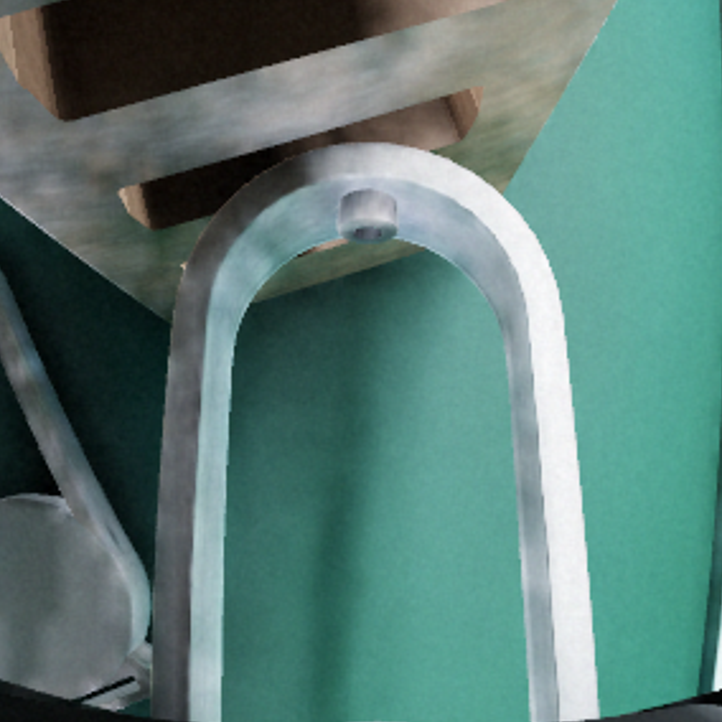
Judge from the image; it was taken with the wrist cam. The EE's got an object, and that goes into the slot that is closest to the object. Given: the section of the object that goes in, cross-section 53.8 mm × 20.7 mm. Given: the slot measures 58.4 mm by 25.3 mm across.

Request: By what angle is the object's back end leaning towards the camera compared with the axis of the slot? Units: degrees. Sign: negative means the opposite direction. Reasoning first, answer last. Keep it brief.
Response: If it were straight, the object would be seen about 74° from end-on
It's seen about 61° from end-on
Its back end leans 74 - 61 = 13° closer to the camera, so its leading end points farther from the camera
Final answer: 13

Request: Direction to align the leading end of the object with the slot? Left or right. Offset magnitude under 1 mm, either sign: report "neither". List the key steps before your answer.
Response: Leading end at (368, 167), slot at (306, 164)
Gap along the axis ≈ 3.7 mm
Pushed straight in, it lands at (360, 146)
Its miss has a component of 56.9 px right
Scale that way ≈ 6.33 px/mm
Offset = 56.9 / 6.33 = 9.0 mm
Final answer: Left

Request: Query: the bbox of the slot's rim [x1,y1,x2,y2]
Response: [110, 81, 491, 233]

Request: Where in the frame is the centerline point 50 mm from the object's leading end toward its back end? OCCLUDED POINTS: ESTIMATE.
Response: (369, 490)

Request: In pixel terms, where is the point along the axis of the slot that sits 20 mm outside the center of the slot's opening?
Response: (345, 283)

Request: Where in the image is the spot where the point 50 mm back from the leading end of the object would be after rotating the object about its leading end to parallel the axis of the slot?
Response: (479, 474)

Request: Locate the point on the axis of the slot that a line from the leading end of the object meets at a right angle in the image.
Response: (313, 185)

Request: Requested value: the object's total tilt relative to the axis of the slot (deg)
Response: 22°
